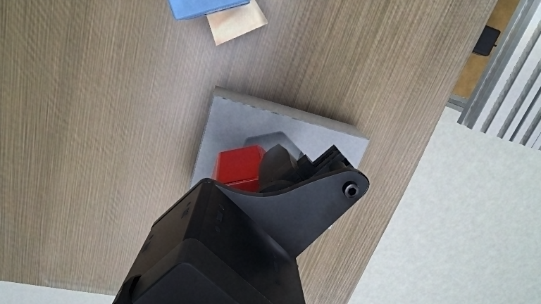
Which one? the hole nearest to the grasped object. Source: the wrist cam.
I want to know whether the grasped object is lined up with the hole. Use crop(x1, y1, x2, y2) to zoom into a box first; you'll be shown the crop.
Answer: crop(140, 90, 330, 280)
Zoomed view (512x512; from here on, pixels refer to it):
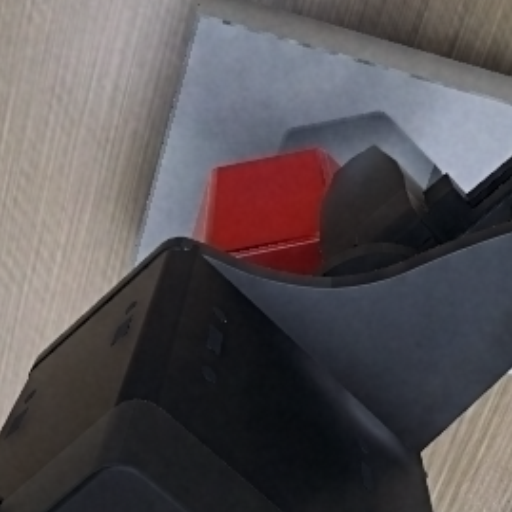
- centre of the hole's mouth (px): (351, 196)
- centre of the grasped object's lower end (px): (288, 240)
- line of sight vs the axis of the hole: 24°
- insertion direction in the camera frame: [-0.11, -0.37, 0.92]
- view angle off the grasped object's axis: 26°
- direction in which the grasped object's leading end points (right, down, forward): [-0.11, -0.37, 0.92]
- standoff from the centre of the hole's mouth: 24.9 mm
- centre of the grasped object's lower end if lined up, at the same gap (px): (363, 243)
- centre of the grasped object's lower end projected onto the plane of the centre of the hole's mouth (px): (283, 193)

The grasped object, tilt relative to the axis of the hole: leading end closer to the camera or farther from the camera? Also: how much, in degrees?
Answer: 0°

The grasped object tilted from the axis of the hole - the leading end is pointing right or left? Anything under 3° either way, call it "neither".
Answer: neither

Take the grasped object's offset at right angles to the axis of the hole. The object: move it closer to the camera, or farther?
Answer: Farther

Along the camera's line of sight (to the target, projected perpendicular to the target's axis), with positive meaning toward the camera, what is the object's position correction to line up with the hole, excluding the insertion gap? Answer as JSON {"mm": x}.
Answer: {"mm": -3.8}
